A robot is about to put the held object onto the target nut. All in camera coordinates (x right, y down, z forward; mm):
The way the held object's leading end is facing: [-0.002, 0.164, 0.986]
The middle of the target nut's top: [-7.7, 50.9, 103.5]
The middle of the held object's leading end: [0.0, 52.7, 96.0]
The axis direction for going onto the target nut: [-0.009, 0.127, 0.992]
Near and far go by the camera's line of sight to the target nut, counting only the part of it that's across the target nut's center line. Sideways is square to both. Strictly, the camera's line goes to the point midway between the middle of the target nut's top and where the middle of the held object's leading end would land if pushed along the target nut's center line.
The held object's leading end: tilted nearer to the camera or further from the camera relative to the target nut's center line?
Further
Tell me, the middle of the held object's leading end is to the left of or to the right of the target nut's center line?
Right
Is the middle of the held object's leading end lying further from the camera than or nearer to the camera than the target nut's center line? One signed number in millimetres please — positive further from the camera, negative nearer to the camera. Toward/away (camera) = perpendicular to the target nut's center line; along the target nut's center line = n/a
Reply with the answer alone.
+2.2
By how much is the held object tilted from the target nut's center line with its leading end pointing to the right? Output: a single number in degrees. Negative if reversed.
+1
